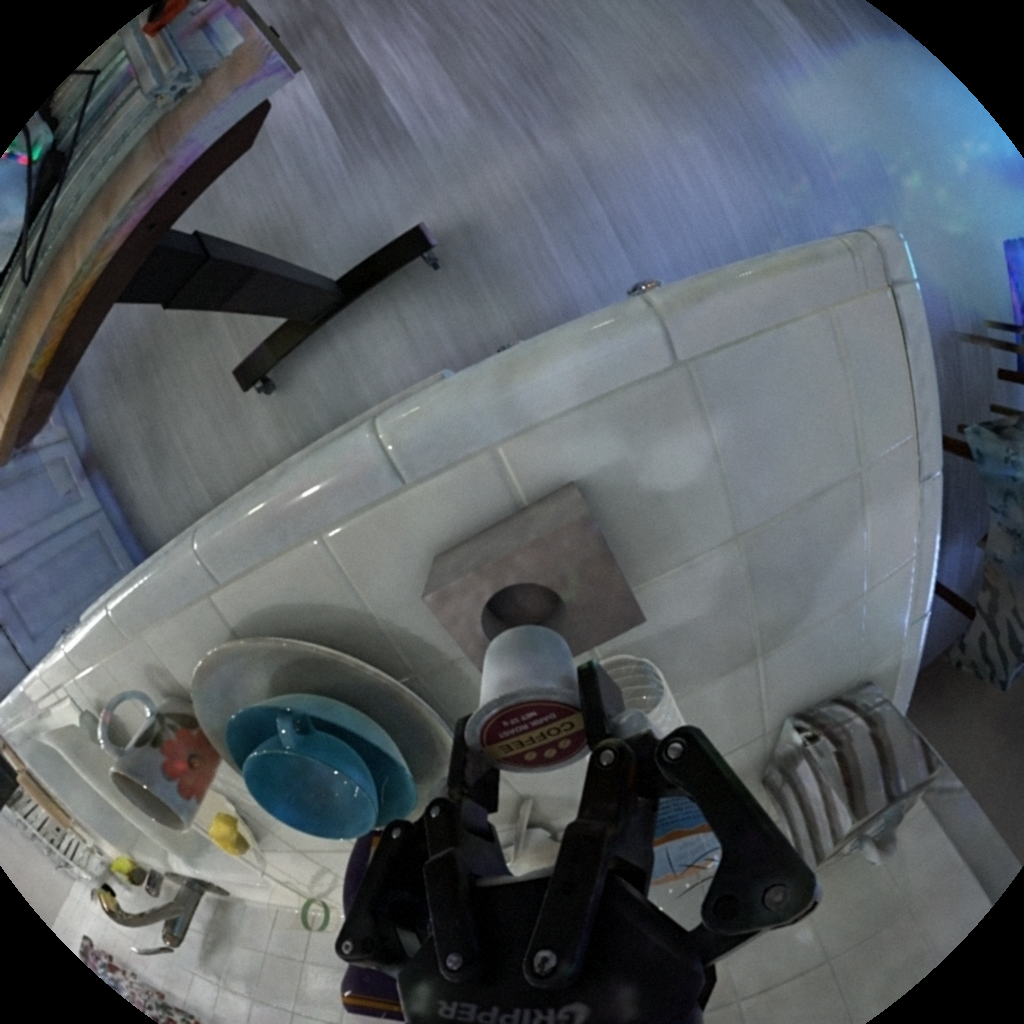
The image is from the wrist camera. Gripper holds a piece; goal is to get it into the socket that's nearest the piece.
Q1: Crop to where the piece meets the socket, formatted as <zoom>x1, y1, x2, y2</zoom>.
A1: <zoom>370, 530, 660, 820</zoom>
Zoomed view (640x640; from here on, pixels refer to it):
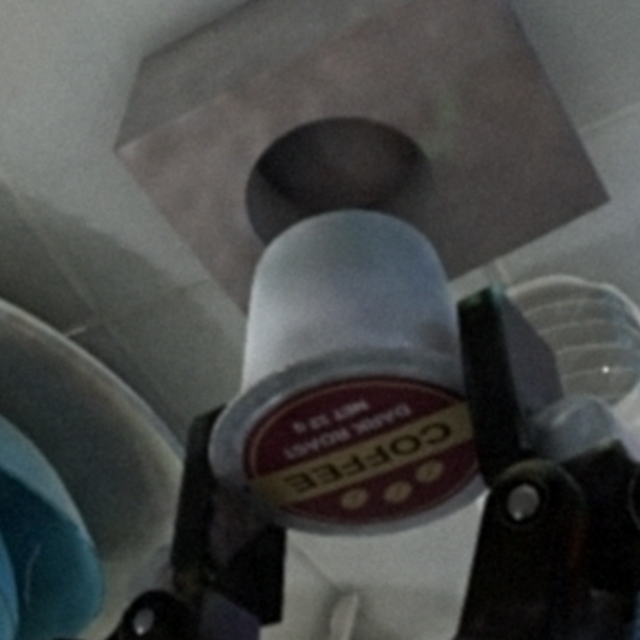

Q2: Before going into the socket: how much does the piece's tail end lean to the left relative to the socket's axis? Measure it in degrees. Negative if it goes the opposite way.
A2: -1

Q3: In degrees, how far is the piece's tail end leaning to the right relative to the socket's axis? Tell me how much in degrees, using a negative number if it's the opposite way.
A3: 1

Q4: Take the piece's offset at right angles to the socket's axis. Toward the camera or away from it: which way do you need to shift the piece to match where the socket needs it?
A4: Toward

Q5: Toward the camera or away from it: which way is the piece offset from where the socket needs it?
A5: Away

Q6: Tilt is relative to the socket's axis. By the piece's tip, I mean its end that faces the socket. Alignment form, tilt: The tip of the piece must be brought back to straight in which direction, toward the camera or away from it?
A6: The tip must be brought back 2° away from the camera.

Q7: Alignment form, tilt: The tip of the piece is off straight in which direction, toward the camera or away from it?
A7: The tip is off straight by 2° toward the camera.
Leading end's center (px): (347, 280)
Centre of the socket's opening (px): (341, 200)
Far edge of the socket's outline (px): (348, 273)
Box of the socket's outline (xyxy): [245, 116, 437, 274]
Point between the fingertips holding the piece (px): (364, 376)
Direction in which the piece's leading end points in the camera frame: [-0.04, -0.37, 0.93]
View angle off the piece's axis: 41°
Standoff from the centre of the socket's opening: 20.1 mm
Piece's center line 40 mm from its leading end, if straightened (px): (361, 427)
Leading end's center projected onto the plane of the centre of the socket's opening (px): (342, 222)
